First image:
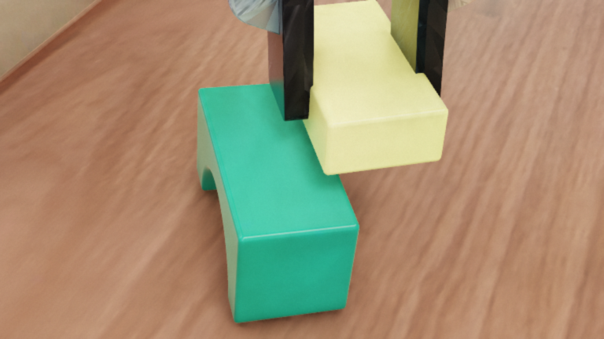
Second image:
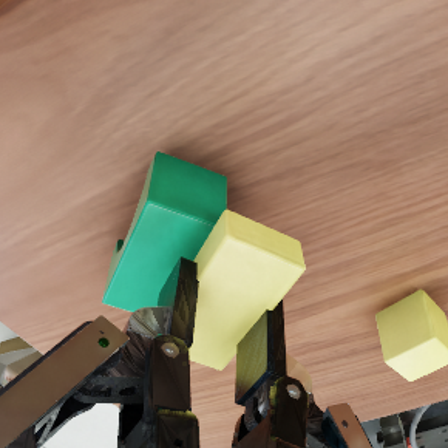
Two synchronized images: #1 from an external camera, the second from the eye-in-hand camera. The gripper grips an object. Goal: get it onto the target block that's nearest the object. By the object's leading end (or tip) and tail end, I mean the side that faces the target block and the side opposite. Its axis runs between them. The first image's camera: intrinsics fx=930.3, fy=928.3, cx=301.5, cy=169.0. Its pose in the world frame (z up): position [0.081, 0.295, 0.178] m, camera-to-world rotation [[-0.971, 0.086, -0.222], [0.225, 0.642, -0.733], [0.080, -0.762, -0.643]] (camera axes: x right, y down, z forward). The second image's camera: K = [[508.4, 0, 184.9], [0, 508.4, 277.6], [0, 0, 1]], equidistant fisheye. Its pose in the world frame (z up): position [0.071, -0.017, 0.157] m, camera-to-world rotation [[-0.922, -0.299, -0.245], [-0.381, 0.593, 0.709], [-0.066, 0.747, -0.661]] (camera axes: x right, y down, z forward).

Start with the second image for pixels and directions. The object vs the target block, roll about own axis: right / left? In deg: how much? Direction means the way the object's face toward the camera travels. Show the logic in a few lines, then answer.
Across its leading end, its midline runs from (187, 269) to (258, 297)
Matched to the target block, that would run from (187, 269) to (258, 296)
So it's rolled about 1° right
=> 1° right
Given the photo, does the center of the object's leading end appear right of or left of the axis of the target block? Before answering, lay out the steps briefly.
Leading end at (223, 283), target block at (157, 269)
Gap along the axis ≈ 5.4 mm
Pushed straight on, it lands at (223, 272)
Its miss has a component of 66.4 px right
Scale that way ≈ 2.7 px/mm
Offset = 66.4 / 2.7 = 24.6 mm
=> Right
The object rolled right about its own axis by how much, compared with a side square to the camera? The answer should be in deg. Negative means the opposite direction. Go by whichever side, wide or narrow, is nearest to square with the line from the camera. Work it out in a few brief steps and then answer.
Across its leading end, its midline runs from (187, 269) to (258, 297)
Square to the camera, that would run from (184, 281) to (263, 285)
So it's rolled about 25° right
=> +25
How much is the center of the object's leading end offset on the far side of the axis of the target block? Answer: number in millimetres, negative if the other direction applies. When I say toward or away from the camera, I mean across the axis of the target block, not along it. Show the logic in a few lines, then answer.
The second image: leading end at (223, 283), target block at (157, 269)
The first image: leading end at (351, 104), target block at (272, 150)
Let g be the gap along the axis, d the offset away from the second image's camera, and s the offset to the right in the second image
s ≈ 24.6 mm
In the second image it looks 1.6 mm out along the axis: 0.74 g + 0.67 d - 0.06 s = 1.6
In the first image it looks 13.7 mm out along the axis: 0.78 g - 0.52 d + 0.35 s = 13.7
Solving: g = 5.5 mm, d = -1.5 mm
=> -1.5
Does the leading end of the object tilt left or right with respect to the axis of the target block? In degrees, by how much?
2° right
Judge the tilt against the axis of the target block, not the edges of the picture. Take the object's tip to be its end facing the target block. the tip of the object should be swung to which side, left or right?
left
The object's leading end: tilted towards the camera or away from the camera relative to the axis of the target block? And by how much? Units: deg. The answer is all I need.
6° away
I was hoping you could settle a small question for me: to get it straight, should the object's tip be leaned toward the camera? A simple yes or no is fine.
Yes
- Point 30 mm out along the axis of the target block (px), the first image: (280, 50)
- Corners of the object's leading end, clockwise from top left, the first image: (274, 55), (372, 44), (442, 162), (324, 178)
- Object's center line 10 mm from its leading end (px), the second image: (222, 303)
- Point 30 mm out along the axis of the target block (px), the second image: (148, 335)
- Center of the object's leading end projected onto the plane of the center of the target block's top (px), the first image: (348, 120)
